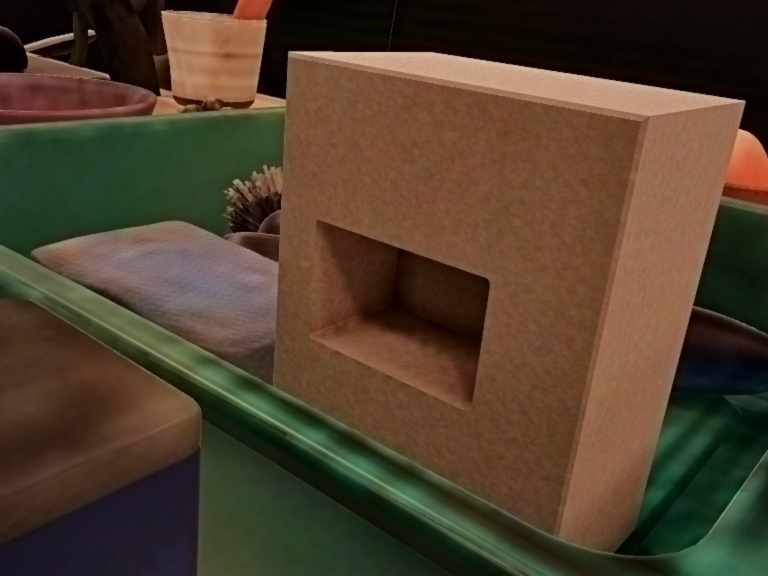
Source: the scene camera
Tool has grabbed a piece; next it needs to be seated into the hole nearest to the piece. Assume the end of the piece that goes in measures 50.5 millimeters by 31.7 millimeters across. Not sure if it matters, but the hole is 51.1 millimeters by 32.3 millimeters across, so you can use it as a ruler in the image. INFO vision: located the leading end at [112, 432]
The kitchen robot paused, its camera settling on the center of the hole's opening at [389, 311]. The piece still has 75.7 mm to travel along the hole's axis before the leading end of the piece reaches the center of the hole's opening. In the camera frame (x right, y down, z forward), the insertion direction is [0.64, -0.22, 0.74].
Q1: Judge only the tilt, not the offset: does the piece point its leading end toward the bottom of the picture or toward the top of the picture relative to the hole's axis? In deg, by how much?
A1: 0°
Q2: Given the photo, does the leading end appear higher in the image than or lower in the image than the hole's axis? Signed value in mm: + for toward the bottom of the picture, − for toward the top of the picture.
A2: 1.7
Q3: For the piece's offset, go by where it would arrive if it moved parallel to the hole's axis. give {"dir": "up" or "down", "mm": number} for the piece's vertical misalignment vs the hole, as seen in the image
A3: {"dir": "down", "mm": 1.7}
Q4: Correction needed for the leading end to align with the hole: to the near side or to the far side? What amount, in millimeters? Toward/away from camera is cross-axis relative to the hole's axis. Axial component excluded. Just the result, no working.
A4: far side, 4.5 mm
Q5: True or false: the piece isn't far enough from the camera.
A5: True
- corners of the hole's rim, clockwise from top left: [316, 219], [491, 279], [470, 413], [308, 337]
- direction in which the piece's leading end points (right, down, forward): [0.64, -0.22, 0.74]
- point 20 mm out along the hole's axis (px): [331, 334]
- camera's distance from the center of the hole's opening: 18.1 cm
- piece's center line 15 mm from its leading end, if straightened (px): [18, 469]
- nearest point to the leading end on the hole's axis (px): [96, 426]
